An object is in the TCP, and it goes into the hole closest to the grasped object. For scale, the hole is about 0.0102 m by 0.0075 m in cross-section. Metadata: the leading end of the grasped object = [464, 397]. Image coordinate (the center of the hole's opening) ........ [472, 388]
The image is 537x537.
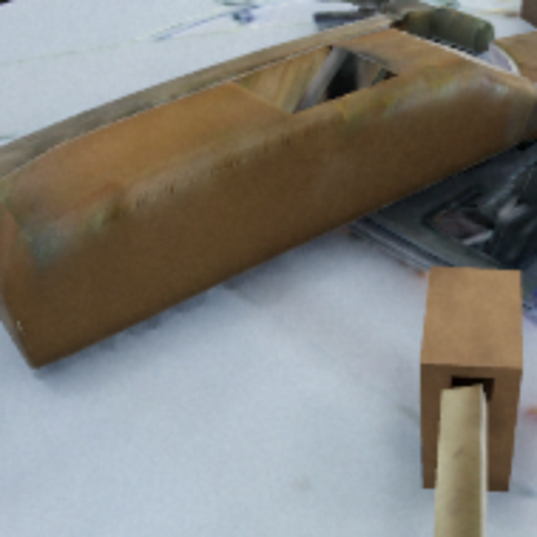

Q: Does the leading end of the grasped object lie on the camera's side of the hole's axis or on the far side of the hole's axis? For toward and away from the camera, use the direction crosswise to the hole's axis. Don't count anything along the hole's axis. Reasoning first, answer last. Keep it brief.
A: Leading end at [464, 397], hole at [472, 388]
Gap along the axis ≈ 11.6 mm
Pushed straight in, it lands at [466, 358]
Its miss has a component of 29.1 px towards the camera
Scale that way ≈ 3.04 px/mm
Offset = 29.1 / 3.04 = 9.6 mm
Answer: camera's side
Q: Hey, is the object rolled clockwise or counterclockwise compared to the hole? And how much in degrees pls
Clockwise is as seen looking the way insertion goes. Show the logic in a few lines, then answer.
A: Across its leading end, its midline runs from [444, 399] to [484, 394]
Matched to the hole, that would run from [444, 396] to [484, 397]
So it's rolled about 15° counterclockwise
Answer: 15 degrees counterclockwise
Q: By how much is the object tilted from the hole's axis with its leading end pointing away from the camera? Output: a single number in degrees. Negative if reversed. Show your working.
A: If it were straight, the object would be seen about 48° from end-on
It's seen about 44° from end-on
Its tail end leans 48 - 44 = 4° towards the camera, so its leading end points away from the camera
Answer: 4
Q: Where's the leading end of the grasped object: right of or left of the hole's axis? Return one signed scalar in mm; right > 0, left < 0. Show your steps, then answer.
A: Leading end at [464, 397], hole at [472, 388]
Gap along the axis ≈ 11.6 mm
Pushed straight in, it lands at [466, 358]
Its miss has a component of 7.0 px left
Scale that way ≈ 4.39 px/mm
Offset = 7.0 / 4.39 = 1.6 mm
Answer: -1.6
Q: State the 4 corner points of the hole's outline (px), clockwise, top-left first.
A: [450, 375], [494, 378], [493, 399], [449, 397]
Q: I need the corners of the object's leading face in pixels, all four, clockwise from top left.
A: [441, 389], [481, 384], [487, 403], [447, 409]
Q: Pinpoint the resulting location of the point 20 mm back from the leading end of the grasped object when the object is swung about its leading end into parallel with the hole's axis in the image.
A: [461, 472]
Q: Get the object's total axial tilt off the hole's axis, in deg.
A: 4
